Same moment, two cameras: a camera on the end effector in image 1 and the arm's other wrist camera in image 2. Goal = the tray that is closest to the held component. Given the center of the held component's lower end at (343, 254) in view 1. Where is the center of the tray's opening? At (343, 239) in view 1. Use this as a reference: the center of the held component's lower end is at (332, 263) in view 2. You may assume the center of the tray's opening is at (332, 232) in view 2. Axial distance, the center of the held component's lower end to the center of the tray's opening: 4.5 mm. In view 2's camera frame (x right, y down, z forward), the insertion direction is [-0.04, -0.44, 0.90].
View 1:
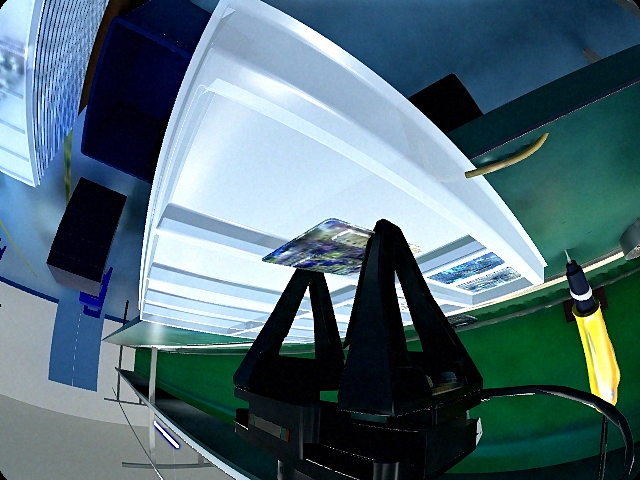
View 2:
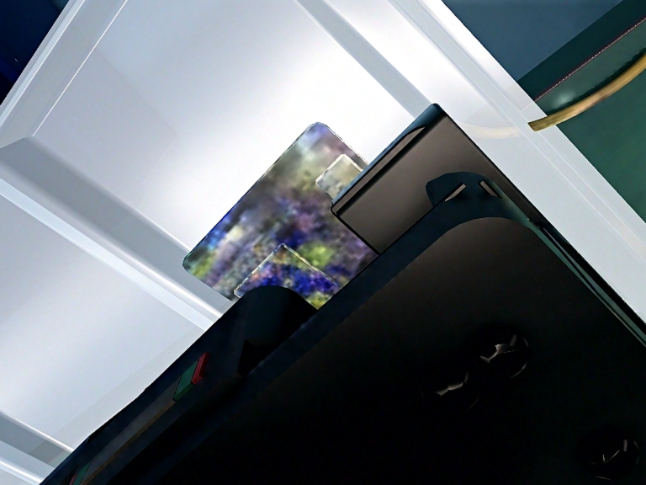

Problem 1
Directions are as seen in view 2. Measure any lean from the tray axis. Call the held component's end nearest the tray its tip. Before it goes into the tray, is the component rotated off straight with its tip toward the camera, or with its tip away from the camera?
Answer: It's rotated with its tip toward the camera.
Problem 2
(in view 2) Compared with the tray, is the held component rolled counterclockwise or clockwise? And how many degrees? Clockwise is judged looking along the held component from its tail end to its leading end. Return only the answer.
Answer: 1 degree clockwise
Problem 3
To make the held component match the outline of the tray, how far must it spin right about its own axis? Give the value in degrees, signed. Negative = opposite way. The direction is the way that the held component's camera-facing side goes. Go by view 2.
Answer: -1
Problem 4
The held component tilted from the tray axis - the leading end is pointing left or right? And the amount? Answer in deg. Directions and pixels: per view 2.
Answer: 0 degrees
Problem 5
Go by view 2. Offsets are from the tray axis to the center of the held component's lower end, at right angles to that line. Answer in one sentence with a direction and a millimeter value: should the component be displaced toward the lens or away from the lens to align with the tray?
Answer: It should be displaced 7.7 mm toward the lens.
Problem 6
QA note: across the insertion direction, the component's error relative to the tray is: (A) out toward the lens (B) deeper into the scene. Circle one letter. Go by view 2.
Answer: B
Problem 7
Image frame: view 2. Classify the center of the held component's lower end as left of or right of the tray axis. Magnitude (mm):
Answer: 1.2 mm left
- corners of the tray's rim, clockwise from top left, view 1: (201, 87), (488, 248), (386, 288), (155, 228)
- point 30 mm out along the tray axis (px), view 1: (346, 298)
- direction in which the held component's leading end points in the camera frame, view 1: [-0.04, -0.92, 0.38]
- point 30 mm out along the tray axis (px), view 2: (339, 285)
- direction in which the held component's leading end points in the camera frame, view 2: [-0.06, -0.51, 0.86]
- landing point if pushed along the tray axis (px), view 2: (331, 256)
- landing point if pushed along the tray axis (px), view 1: (343, 246)
